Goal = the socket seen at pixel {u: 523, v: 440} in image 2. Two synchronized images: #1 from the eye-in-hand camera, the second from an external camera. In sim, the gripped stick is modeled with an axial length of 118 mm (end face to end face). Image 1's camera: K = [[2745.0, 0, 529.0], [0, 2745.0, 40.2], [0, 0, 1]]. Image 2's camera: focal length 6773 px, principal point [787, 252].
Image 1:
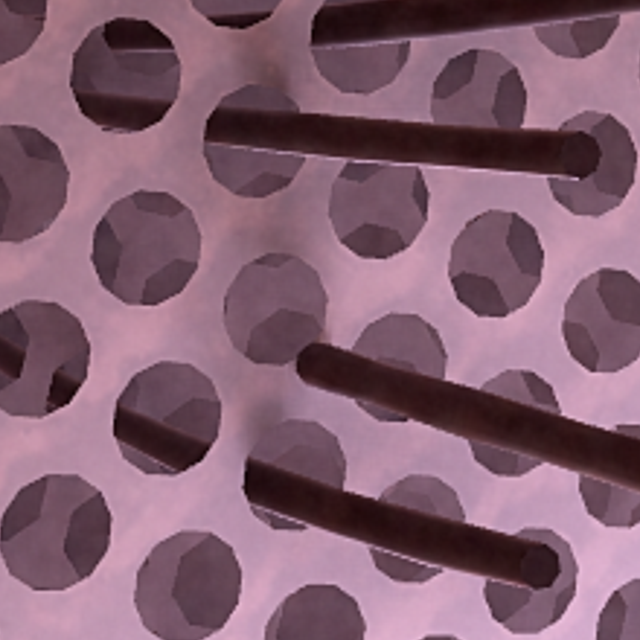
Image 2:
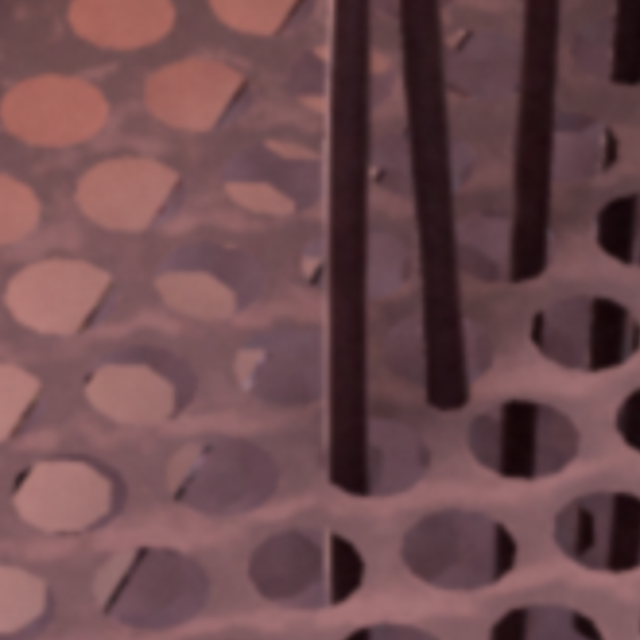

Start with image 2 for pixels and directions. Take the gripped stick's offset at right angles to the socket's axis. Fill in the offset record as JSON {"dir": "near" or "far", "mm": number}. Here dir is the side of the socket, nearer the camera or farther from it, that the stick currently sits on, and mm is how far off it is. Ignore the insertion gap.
{"dir": "far", "mm": 4}
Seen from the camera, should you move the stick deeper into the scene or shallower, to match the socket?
Shallower
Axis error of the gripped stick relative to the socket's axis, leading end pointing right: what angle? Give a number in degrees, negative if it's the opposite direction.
5
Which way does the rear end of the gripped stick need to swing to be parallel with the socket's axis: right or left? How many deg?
right, 5°
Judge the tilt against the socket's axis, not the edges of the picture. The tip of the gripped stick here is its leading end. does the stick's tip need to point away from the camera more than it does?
yes
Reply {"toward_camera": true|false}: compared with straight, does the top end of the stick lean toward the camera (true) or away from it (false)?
{"toward_camera": false}
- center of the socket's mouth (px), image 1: [397, 367]
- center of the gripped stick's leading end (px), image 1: [317, 364]
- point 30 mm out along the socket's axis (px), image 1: [614, 428]
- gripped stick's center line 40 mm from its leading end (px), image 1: [537, 431]
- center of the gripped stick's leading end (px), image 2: [448, 396]
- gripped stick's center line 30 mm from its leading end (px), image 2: [423, 55]
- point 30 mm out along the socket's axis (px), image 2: [539, 123]
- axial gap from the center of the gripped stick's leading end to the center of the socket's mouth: 0 mm
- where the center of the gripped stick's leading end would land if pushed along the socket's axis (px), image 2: [448, 400]
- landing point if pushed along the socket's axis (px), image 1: [315, 363]
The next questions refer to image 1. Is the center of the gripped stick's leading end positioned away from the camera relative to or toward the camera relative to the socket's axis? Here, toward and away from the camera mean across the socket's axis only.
toward
